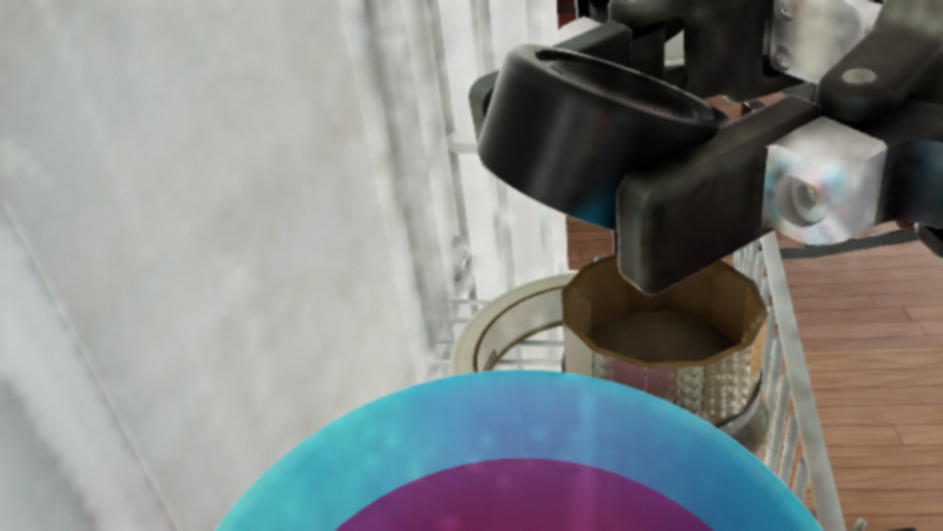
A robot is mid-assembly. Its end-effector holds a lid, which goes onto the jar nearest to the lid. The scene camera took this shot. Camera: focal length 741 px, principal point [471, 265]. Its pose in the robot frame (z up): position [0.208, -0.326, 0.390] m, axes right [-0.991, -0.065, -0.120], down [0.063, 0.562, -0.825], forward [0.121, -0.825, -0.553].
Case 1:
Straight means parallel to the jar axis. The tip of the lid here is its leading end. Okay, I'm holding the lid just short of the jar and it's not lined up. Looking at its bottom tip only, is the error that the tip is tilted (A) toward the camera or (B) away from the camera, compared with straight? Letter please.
A
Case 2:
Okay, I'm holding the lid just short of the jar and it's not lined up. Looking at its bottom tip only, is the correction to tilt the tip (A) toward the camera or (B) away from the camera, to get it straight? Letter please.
B
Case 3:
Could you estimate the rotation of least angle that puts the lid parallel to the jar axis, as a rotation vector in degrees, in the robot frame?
[-9, 23, 0]
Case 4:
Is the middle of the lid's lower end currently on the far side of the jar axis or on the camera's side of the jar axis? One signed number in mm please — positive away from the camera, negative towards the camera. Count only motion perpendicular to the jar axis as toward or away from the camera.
+12
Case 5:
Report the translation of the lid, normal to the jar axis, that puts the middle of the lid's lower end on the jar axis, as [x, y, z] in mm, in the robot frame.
[-12.6, 12.8, 0.0]
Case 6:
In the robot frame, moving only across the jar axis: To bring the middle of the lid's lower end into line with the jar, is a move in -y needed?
No
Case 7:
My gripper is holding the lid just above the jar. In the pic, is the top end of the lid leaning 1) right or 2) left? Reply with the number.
1
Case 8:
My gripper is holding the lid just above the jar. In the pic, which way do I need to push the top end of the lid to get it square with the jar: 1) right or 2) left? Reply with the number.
2
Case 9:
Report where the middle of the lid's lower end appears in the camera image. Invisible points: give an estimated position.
[585, 182]
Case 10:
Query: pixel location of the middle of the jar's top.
[661, 301]
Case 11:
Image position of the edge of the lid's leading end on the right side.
[695, 221]
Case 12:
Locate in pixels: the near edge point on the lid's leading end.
[589, 224]
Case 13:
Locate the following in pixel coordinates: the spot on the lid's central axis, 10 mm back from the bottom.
[605, 133]
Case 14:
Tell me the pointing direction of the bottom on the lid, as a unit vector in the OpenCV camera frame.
[-0.29, 0.86, 0.43]
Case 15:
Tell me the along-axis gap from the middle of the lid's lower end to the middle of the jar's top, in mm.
20
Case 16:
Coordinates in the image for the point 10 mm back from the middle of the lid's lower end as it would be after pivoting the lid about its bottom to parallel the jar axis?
[583, 134]
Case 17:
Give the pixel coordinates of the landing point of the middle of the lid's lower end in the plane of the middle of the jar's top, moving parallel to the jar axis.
[589, 267]
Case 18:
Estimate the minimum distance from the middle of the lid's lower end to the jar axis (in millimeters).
18
